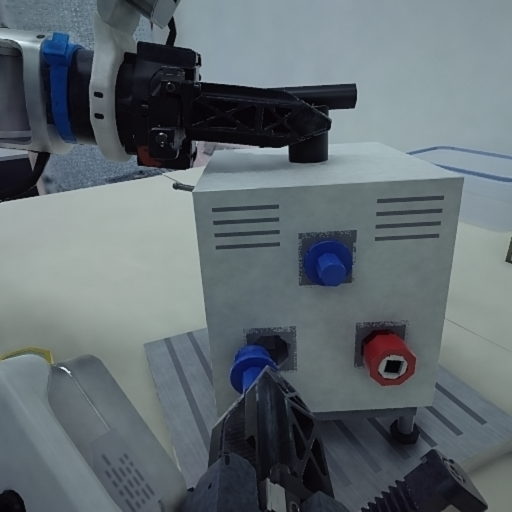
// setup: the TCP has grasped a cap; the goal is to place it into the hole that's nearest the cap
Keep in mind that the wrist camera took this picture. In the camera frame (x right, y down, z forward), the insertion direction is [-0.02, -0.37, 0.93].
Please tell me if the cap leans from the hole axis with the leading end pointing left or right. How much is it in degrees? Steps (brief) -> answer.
Leading end at (251, 357)
10 mm back along its center line: (253, 369)
If it were straight, that would be at (252, 370)
The difference has a component of 1.4 px right
At about 2.06 px/mm, that's 1.4 / 2.06 = 0.7 mm
Its rear end leans asin(0.7 / 10) = 4° that way, so its leading end points left
Answer: left, 4°
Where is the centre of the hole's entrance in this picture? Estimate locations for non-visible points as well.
(270, 351)
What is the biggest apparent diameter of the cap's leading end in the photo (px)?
34 px
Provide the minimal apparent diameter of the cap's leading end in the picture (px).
28 px
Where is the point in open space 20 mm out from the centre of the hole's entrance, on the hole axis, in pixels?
(273, 376)
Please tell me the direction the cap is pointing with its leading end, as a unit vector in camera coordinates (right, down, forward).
[-0.08, -0.36, 0.93]
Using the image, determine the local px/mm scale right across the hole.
1.9
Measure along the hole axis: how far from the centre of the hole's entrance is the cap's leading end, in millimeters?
4.9 mm
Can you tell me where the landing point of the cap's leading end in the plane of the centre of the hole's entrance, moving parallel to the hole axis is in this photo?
(251, 352)
